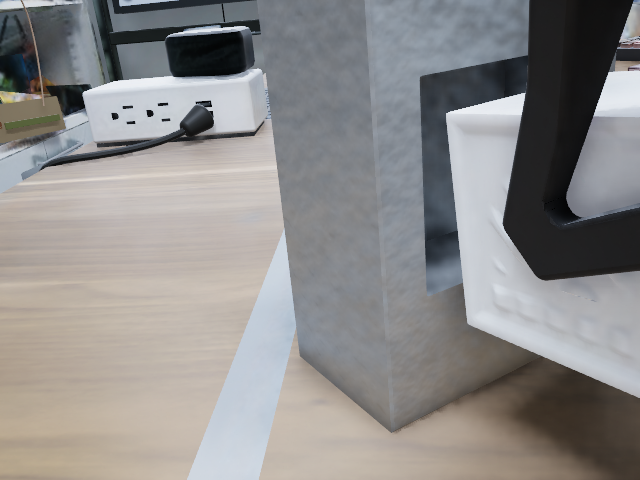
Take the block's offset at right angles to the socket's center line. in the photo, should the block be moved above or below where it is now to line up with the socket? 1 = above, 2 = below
1
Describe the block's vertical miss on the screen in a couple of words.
Too far down
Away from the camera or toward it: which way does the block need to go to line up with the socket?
toward
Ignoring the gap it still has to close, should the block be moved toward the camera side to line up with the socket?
Yes
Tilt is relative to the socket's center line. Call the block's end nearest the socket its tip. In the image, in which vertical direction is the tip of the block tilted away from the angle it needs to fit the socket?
Down
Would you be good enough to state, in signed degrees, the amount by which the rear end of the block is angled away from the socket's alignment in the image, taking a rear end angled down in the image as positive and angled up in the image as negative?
-5°
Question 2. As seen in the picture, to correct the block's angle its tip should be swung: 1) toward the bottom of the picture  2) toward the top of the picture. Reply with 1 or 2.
2
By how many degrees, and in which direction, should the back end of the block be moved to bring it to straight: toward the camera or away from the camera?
4°, away from the camera
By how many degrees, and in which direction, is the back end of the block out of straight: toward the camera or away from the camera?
4°, toward the camera
